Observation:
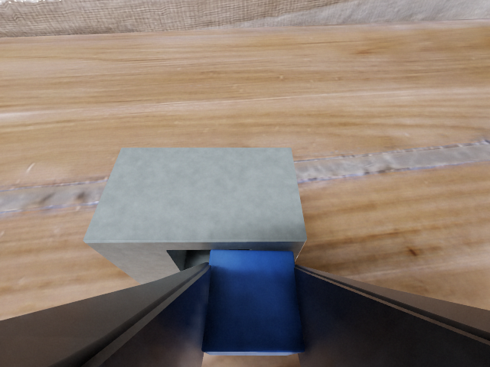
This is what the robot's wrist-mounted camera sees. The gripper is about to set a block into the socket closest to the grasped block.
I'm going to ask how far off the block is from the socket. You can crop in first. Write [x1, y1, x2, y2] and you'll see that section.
[140, 77, 430, 367]
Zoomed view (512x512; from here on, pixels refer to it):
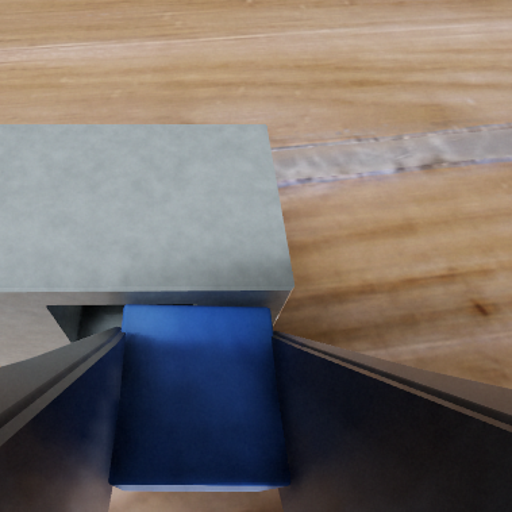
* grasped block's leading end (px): (193, 329)
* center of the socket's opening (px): (129, 329)
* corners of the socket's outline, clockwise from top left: (44, 305), (198, 304), (194, 348), (75, 349)
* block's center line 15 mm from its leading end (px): (194, 414)
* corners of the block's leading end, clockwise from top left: (123, 302), (271, 305), (247, 350), (131, 347)
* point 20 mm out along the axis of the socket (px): (121, 444)
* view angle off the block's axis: 71°
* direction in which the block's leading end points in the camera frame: [0.00, -0.79, 0.61]
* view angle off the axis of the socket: 72°
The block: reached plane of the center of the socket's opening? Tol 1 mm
yes
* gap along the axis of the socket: 0.9 mm
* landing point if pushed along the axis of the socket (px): (193, 324)
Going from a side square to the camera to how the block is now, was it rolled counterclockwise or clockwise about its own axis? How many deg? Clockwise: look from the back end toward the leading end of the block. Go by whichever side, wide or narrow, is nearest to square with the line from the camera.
clockwise, 4°
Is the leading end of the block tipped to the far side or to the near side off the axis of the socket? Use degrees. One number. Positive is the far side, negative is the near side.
1
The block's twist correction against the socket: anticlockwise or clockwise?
The twist correction is anticlockwise.
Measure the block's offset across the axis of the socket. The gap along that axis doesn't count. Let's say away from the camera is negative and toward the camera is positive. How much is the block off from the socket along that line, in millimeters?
+3.1 mm
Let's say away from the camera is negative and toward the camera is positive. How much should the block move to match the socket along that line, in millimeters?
-3.1 mm
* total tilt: 1°
